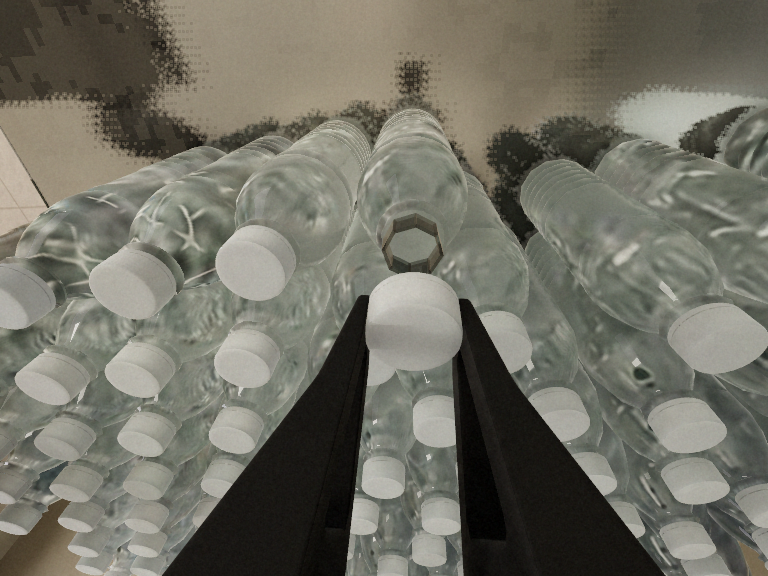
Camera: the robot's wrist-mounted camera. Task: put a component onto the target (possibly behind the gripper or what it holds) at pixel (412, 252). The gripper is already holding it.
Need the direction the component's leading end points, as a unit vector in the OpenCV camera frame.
[0.06, -0.62, 0.78]

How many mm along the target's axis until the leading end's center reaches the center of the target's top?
27.1 mm

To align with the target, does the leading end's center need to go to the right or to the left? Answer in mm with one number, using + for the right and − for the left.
0.1

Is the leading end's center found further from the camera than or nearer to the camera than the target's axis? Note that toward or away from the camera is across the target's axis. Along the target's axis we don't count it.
Further

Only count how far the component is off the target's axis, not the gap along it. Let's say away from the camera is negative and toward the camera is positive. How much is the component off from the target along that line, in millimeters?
-5.3 mm

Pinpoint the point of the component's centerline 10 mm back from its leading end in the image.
[413, 330]

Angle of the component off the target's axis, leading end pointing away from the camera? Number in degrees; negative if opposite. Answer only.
-4.7

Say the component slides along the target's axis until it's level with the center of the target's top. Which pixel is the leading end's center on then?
[412, 265]
